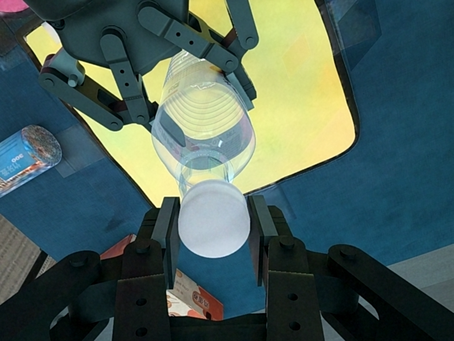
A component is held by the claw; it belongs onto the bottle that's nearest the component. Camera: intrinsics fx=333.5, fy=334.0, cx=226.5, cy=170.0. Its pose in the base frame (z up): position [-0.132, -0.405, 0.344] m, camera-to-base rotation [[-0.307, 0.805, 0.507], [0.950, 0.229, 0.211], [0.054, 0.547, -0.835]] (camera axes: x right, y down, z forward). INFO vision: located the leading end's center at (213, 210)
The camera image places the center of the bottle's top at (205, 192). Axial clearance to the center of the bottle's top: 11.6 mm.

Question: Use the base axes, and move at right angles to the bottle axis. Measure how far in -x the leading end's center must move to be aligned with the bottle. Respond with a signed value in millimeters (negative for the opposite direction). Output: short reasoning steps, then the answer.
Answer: Move right ≈ -4.1 mm, along [-0.29, 0.96, 0.00]
Move away from the camera ≈ -1.8 mm, along [0.96, 0.29, 0.00]
x: -4.1 × -0.29 + -1.8 × 0.96 = -0.5 mm
Answer: 0.5
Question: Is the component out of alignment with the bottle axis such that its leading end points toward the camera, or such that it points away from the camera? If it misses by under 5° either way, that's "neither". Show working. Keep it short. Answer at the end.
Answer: If it were straight, the component would be seen about 40° from end-on
It's seen about 26° from end-on
Its rear end leans 40 - 26 = 14° toward the camera, so its leading end points away from the camera
Answer: away
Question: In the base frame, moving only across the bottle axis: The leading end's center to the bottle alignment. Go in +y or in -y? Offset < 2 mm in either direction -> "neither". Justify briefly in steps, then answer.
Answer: Move right ≈ -4.1 mm, along [-0.29, 0.96, 0.00]
Move away from the camera ≈ -1.8 mm, along [0.96, 0.29, 0.00]
y: -4.1 × 0.96 + -1.8 × 0.29 = -4.5 mm
Answer: -y
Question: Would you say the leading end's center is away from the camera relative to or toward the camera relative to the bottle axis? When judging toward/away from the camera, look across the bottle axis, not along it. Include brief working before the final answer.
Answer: Leading end at (213, 210), bottle at (205, 192)
Gap along the axis ≈ 11.6 mm
Pushed straight on, it lands at (213, 195)
Its miss has a component of 2.9 px away from the camera
Scale that way ≈ 1.58 px/mm
Offset = 2.9 / 1.58 = 1.8 mm
Answer: away
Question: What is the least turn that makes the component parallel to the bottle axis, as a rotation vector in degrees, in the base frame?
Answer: [-4, 14, 0]
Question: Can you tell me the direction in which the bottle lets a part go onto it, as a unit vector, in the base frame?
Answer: [0.00, 0.00, -1.00]
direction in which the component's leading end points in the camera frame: [-0.05, -0.32, 0.95]
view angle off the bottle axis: 37°
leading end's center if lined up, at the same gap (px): (205, 207)
